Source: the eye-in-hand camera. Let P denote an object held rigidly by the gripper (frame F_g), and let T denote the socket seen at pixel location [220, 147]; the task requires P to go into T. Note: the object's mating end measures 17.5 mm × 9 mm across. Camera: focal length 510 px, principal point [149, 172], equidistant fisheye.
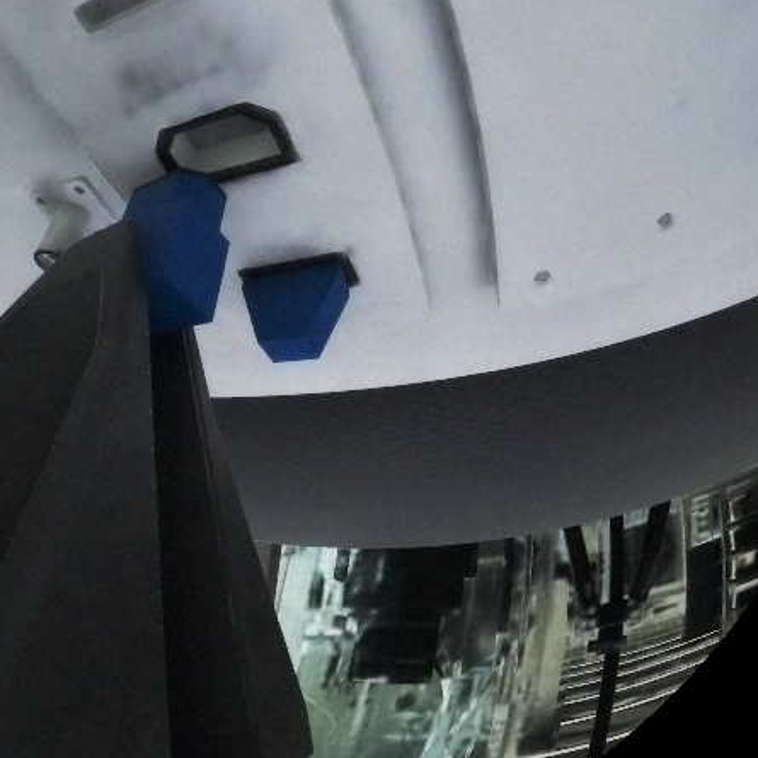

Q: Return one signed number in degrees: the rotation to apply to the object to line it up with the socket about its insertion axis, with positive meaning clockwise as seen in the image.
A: 8
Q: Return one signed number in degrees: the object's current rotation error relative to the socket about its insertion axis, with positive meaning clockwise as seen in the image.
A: -8
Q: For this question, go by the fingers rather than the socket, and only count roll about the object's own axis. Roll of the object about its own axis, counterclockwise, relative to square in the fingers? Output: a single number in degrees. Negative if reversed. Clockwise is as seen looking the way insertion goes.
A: 10
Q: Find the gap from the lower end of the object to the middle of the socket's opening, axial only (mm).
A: 2.4 mm
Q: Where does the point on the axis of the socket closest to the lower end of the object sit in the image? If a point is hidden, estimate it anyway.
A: [217, 157]
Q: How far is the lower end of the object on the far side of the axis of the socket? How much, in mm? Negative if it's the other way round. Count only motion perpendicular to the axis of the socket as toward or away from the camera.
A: 11.6
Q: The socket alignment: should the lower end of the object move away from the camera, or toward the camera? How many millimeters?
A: toward, 11.6 mm
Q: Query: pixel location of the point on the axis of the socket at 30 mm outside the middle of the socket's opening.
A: [179, 300]
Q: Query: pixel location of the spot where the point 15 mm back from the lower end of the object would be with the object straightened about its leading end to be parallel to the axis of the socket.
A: [151, 261]
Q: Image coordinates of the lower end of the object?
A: [173, 195]
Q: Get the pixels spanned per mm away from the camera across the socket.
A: 4.6
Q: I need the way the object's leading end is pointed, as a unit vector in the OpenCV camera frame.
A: [0.26, -0.67, 0.70]
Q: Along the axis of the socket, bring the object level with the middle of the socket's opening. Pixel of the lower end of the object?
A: [176, 185]
